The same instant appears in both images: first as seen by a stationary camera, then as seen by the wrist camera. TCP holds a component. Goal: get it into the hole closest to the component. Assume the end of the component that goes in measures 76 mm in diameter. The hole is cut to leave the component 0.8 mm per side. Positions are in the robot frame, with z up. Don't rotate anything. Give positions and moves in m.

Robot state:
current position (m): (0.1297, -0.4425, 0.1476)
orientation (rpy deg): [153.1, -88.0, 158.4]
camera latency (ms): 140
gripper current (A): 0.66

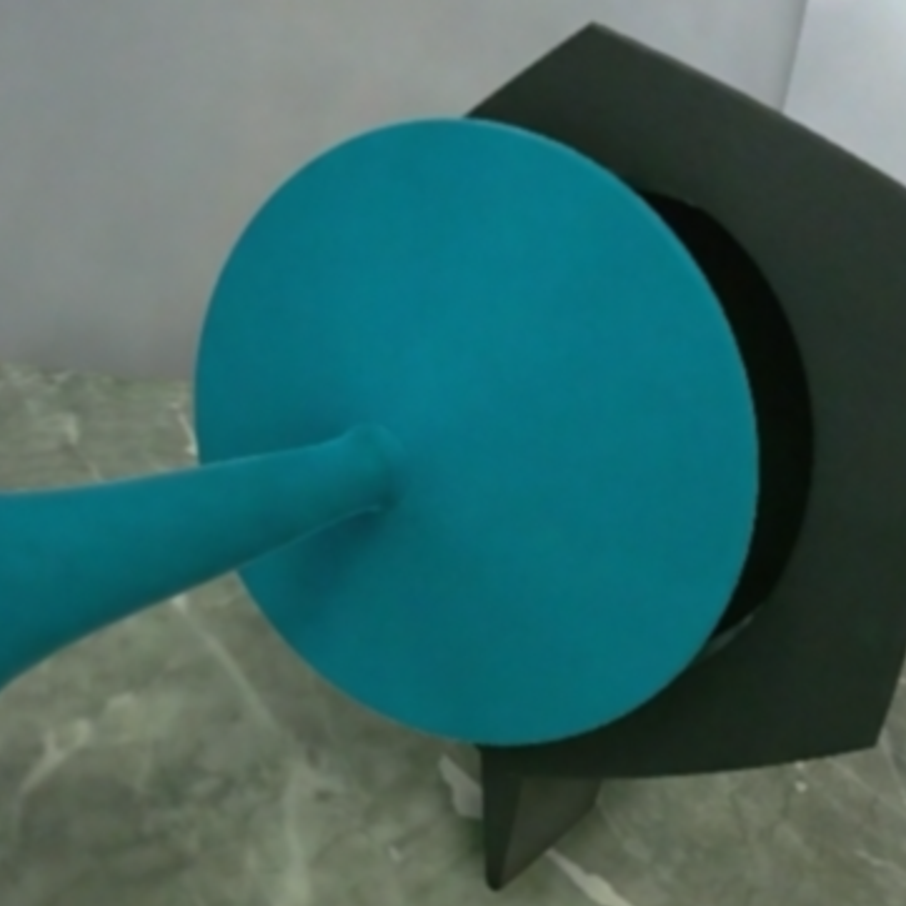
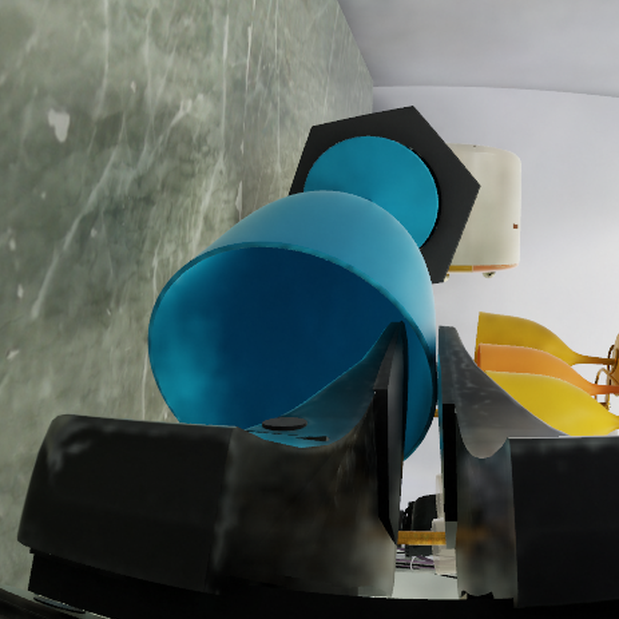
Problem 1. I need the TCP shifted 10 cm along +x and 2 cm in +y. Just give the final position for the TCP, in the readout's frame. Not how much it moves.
(0.2297, -0.4225, 0.1476)
